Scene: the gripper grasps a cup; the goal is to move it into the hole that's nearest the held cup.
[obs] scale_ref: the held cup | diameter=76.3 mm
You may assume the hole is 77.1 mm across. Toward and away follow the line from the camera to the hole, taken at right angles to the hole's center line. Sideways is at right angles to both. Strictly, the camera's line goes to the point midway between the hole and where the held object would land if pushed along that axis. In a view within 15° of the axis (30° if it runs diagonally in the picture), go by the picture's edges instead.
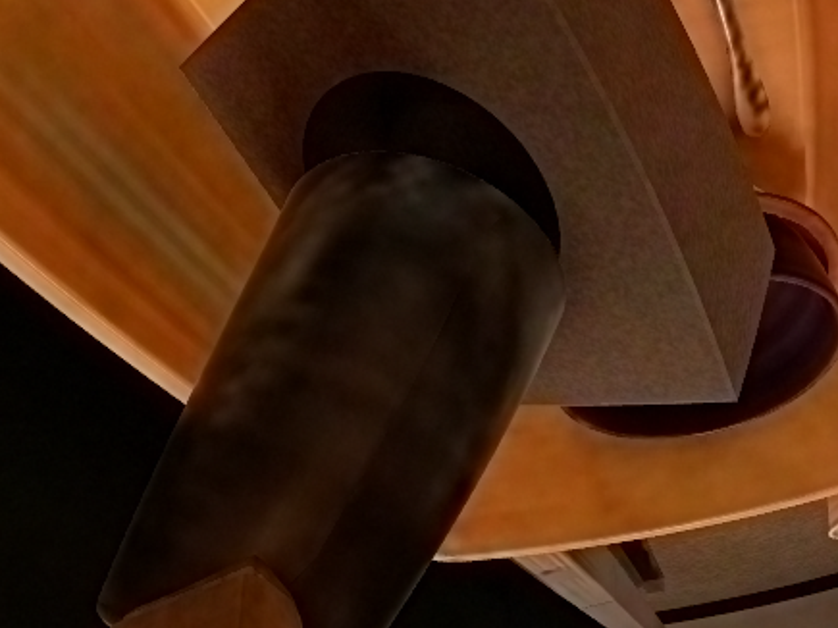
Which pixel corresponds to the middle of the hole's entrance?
[419, 208]
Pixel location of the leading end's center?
[418, 269]
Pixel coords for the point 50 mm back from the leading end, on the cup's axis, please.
[335, 436]
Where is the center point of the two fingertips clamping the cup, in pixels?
[265, 602]
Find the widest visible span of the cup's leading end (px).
297 px
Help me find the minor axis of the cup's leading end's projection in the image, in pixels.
187 px
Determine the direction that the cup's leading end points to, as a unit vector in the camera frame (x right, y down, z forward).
[0.42, -0.71, 0.56]
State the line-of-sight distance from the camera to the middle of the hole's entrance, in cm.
16.7 cm
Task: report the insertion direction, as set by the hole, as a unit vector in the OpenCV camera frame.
[0.60, -0.59, 0.53]
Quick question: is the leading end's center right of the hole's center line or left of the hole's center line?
right
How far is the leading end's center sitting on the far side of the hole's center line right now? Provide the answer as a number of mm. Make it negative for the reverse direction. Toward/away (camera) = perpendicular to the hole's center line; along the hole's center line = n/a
5.7
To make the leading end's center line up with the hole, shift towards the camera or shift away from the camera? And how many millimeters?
towards, 5.7 mm
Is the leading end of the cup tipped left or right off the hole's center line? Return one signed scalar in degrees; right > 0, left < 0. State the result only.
-12
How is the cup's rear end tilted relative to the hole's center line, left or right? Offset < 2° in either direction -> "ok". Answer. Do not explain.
right
